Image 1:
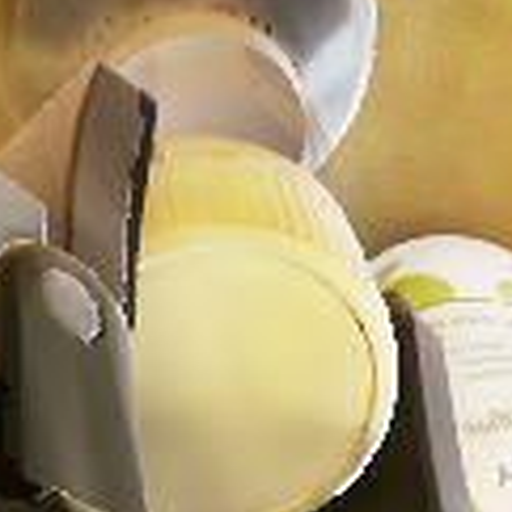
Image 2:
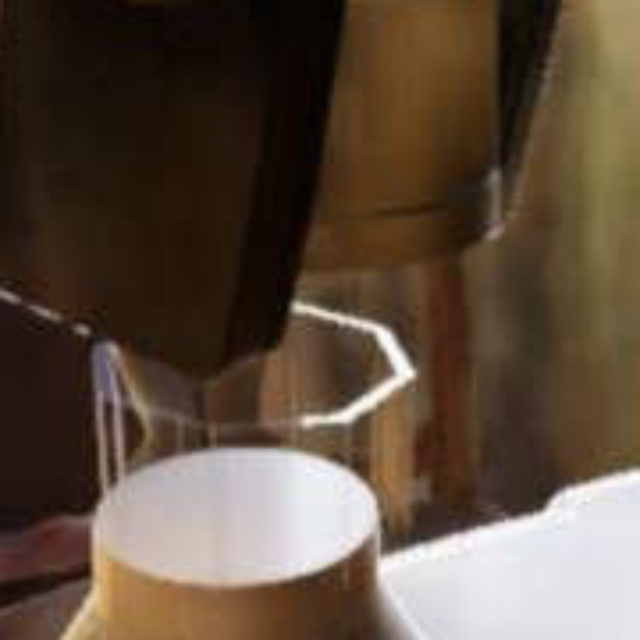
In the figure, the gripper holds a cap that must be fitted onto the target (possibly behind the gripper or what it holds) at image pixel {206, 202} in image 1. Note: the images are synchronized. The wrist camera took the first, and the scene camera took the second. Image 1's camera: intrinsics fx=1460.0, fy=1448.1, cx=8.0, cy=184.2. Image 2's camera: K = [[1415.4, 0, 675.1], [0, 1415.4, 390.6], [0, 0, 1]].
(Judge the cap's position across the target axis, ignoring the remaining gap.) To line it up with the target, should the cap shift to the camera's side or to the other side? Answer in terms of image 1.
the camera's side
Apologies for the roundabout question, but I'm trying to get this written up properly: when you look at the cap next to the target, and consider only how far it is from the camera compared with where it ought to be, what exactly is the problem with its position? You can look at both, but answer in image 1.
It's too far from the camera
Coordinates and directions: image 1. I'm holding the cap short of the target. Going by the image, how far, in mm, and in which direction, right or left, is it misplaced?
3.4 mm, left
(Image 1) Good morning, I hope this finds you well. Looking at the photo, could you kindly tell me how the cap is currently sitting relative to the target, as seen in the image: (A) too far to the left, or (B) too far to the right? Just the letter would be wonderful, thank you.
A
